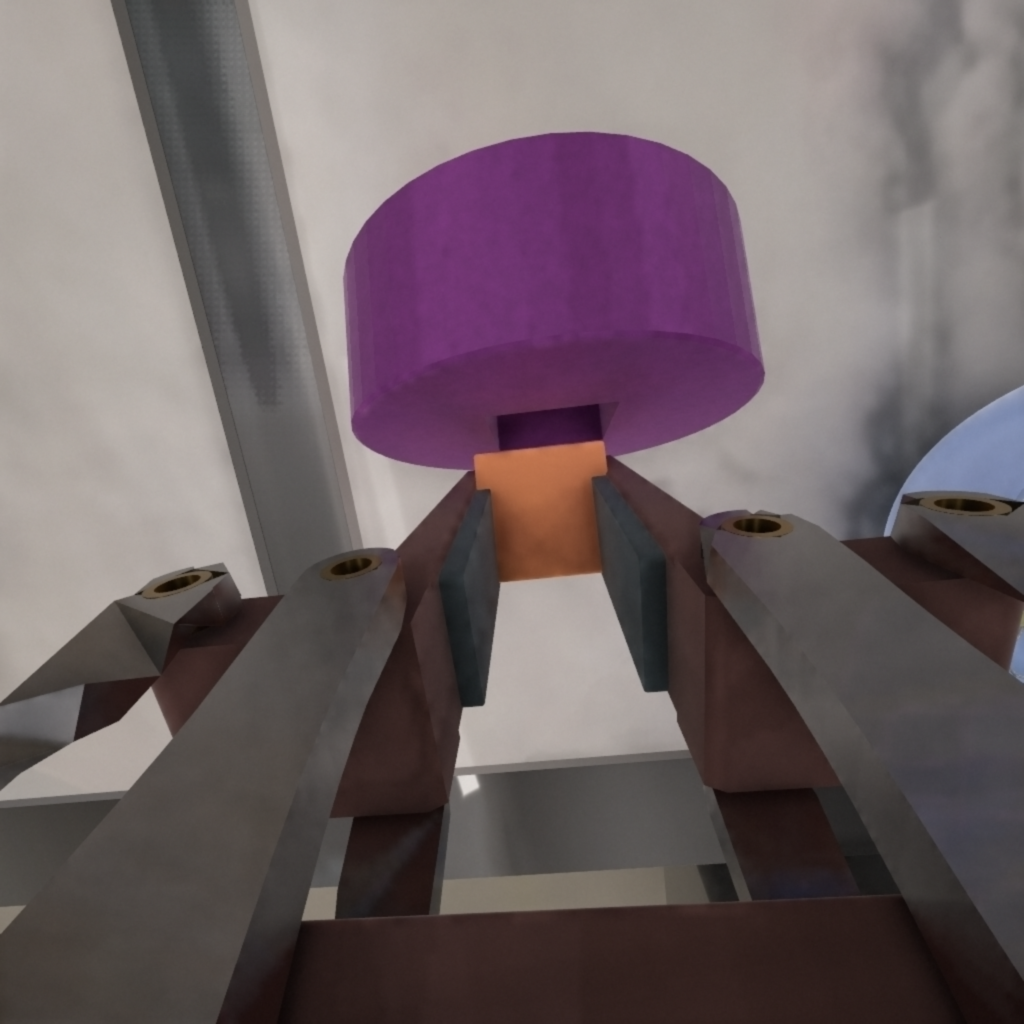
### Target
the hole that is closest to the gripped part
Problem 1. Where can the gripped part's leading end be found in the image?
[537, 461]
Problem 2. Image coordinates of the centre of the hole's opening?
[551, 429]
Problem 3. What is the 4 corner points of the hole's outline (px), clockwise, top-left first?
[484, 417], [620, 401], [602, 439], [499, 450]
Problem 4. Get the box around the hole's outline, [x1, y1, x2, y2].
[484, 401, 620, 450]
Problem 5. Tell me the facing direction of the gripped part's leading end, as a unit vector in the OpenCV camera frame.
[-0.10, -0.99, 0.10]
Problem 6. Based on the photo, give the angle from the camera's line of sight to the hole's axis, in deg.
74 deg
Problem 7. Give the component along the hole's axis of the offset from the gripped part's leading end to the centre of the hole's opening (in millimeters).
8.8 mm
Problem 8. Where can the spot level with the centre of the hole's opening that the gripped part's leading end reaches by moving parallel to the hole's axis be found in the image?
[534, 426]
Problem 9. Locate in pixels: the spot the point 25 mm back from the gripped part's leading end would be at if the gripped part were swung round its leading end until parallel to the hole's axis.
[548, 565]
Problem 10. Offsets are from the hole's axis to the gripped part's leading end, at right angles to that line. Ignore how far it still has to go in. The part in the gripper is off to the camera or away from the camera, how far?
To the camera, 4.2 mm.
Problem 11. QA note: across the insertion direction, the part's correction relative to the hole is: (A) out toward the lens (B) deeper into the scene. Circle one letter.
B
